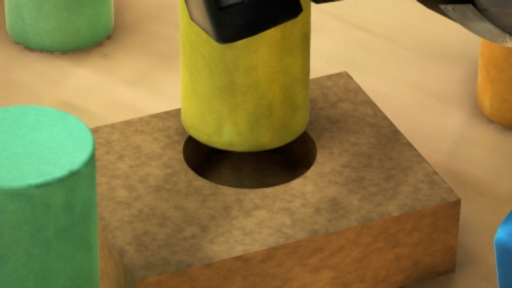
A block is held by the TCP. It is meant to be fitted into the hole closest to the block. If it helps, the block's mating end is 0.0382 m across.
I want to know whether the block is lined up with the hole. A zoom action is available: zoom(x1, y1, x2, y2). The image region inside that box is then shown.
zoom(120, 0, 390, 270)
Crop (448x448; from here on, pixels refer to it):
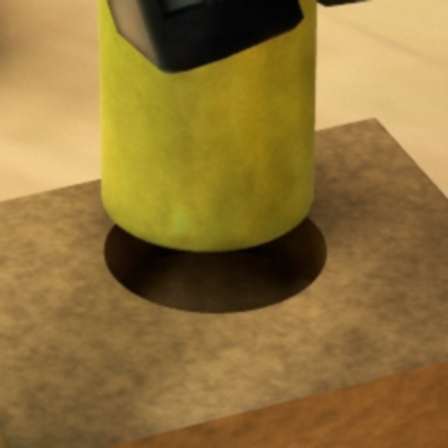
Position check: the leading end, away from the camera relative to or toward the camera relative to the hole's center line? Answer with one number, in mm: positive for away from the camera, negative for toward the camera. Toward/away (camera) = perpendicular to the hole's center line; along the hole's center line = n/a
13.0
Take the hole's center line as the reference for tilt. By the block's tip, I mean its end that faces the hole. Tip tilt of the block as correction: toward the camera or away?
As correction, the tip should be tilted 2° away from the camera.
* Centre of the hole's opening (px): [215, 250]
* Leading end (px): [207, 198]
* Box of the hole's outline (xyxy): [104, 189, 327, 313]
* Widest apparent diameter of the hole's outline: 223 px
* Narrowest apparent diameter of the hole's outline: 123 px
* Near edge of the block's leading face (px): [206, 255]
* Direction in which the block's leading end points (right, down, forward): [-0.01, 0.85, 0.53]
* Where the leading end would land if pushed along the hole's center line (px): [207, 209]
